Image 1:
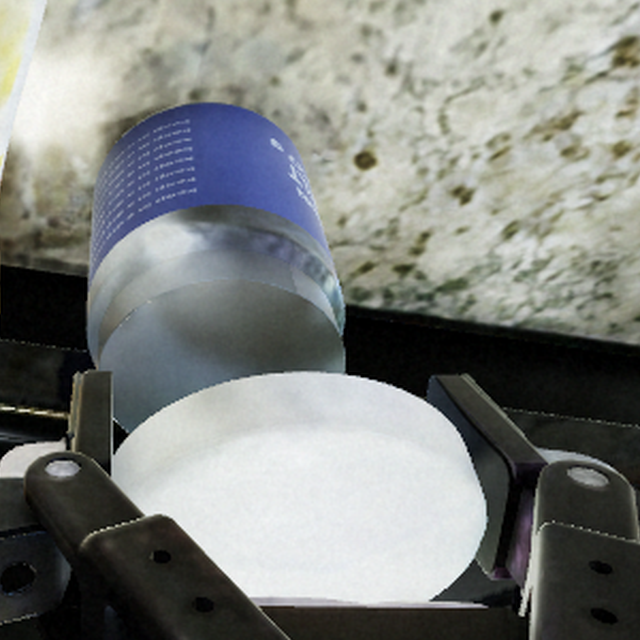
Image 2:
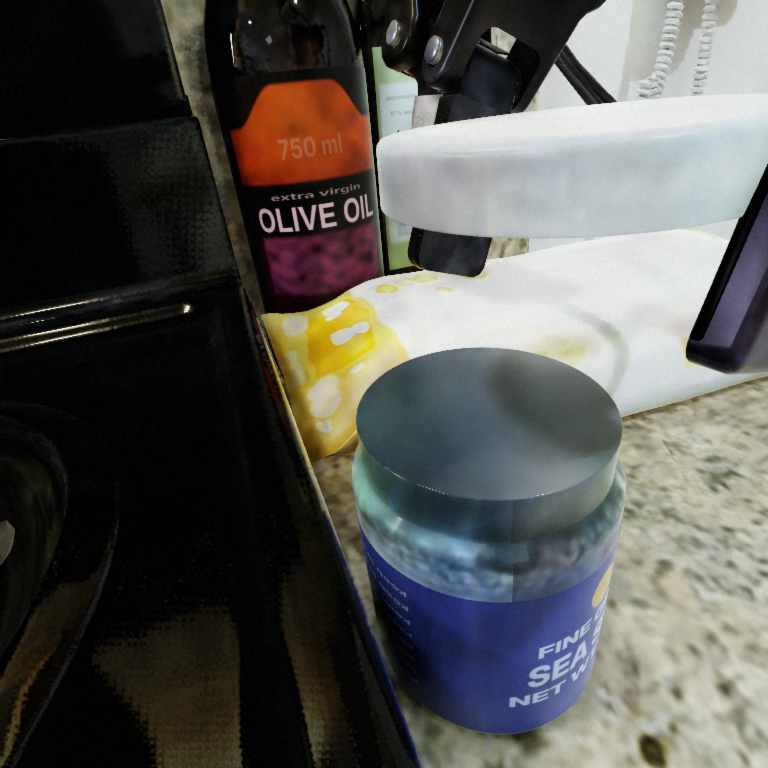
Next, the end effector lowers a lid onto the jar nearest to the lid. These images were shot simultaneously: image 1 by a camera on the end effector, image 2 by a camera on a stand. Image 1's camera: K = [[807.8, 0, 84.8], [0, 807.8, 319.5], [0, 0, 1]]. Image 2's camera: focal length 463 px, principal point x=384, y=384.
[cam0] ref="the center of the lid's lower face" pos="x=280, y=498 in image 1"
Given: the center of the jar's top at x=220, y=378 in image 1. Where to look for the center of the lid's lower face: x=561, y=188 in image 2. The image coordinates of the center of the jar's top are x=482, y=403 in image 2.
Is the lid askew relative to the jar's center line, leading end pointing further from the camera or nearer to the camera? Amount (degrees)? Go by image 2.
further, 1°
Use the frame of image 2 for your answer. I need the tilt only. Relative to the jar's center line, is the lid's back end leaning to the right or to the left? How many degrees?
left, 1°
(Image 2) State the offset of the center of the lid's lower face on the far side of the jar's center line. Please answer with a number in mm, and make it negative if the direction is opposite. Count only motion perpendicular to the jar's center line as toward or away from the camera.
5.2
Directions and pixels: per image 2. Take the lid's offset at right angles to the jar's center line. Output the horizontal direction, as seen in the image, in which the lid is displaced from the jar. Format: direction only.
right
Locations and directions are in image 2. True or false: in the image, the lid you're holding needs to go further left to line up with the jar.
True
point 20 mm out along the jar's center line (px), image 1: x=228, y=443
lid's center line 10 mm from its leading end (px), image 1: x=289, y=545
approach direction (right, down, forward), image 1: [0.03, -0.65, 0.76]
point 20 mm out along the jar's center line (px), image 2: x=483, y=323
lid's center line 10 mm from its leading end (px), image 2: x=567, y=125
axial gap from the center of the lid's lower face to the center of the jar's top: 44.3 mm
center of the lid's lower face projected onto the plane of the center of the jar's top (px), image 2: x=542, y=395
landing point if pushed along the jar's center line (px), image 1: x=250, y=338
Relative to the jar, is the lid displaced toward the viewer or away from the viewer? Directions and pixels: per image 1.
Toward the viewer
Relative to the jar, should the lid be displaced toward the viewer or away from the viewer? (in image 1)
Away from the viewer
